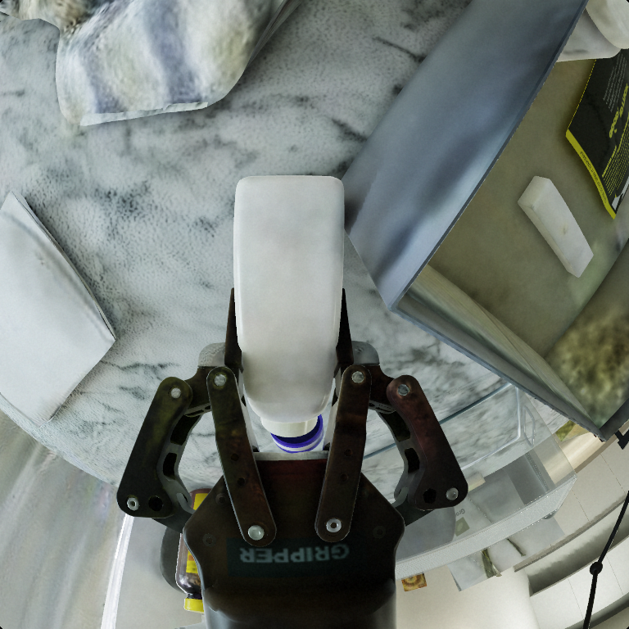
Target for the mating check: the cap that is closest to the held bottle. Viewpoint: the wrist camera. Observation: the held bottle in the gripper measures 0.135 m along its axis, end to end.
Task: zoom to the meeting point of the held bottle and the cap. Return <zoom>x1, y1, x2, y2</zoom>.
<zoom>80, 210, 400, 530</zoom>
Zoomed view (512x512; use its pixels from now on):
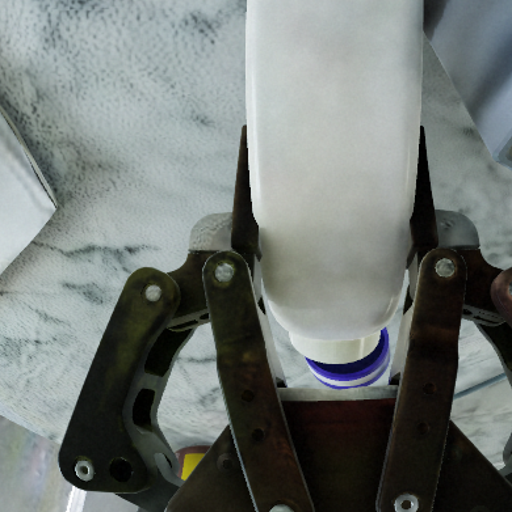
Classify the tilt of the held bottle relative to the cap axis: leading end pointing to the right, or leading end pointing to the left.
Left
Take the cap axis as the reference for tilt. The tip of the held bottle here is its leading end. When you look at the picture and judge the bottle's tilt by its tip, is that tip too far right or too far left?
The tip is too far left.
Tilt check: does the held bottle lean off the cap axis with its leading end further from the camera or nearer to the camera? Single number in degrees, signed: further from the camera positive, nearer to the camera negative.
-10
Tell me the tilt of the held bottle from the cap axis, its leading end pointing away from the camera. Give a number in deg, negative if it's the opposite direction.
-10
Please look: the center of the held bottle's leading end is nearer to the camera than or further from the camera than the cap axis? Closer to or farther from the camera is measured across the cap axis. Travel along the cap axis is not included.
Nearer
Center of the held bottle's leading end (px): (334, 331)
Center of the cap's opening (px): (344, 341)
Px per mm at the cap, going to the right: 2.2
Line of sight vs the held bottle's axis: 47°
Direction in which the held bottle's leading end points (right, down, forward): [-0.04, 0.91, 0.41]
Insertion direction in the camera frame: [0.11, 0.80, 0.59]
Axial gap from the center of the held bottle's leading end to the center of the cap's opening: 31.0 mm
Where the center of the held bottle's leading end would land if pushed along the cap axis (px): (346, 371)
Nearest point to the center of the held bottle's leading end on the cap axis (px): (333, 299)
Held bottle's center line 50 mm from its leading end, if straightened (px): (307, 240)
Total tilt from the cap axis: 15°
